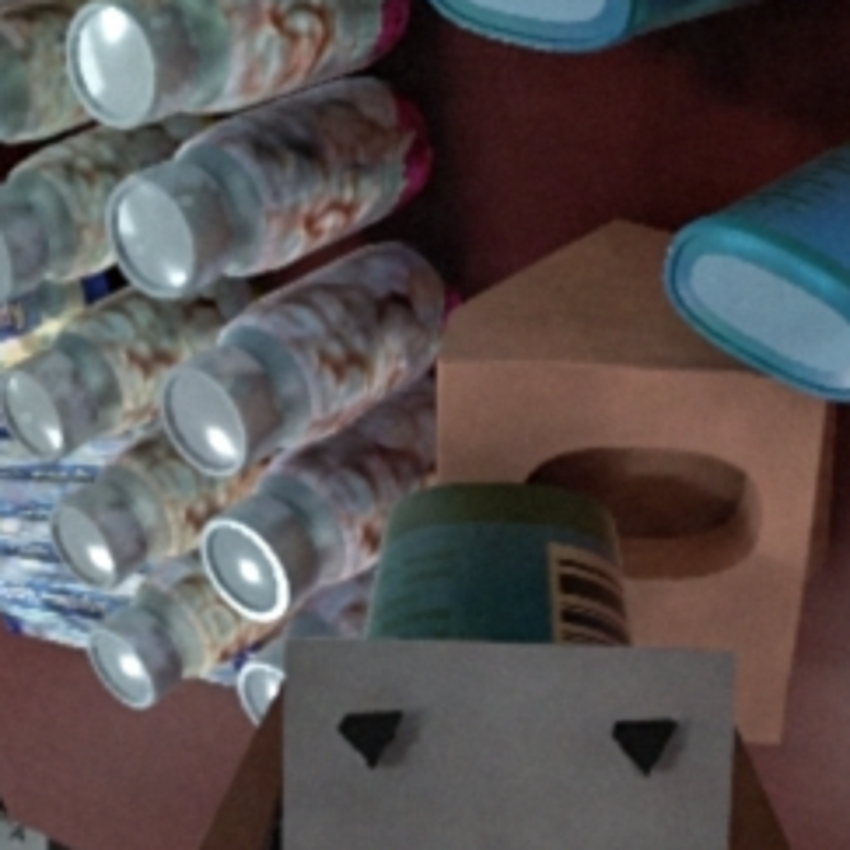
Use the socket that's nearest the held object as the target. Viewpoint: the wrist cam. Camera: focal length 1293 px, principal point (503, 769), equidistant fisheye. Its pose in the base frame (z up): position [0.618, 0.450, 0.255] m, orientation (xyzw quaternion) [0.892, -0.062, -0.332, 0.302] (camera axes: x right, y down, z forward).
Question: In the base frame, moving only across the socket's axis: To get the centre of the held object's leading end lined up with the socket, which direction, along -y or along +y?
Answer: -y

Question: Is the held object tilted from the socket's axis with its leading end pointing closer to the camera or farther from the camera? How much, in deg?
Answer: closer, 5°

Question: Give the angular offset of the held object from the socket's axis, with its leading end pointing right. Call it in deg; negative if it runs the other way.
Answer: 0

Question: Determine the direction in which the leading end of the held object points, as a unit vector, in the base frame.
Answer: [-0.55, 0.09, -0.83]

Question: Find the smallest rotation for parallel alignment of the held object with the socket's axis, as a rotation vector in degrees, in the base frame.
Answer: [-4, 1, 3]

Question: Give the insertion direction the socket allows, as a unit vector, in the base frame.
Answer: [-0.57, 0.00, -0.82]

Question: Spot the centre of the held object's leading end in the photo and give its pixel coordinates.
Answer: (500, 538)

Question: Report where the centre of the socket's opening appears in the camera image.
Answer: (641, 514)

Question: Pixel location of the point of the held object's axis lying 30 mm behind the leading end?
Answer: (498, 629)

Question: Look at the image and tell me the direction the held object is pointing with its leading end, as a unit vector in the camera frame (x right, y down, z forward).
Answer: [0.00, -0.60, 0.80]

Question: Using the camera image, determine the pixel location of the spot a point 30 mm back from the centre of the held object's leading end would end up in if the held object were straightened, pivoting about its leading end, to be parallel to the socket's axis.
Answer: (496, 613)

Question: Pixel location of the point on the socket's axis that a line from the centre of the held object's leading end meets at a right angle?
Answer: (644, 530)

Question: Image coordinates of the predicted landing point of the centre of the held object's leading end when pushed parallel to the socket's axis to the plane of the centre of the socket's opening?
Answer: (500, 522)
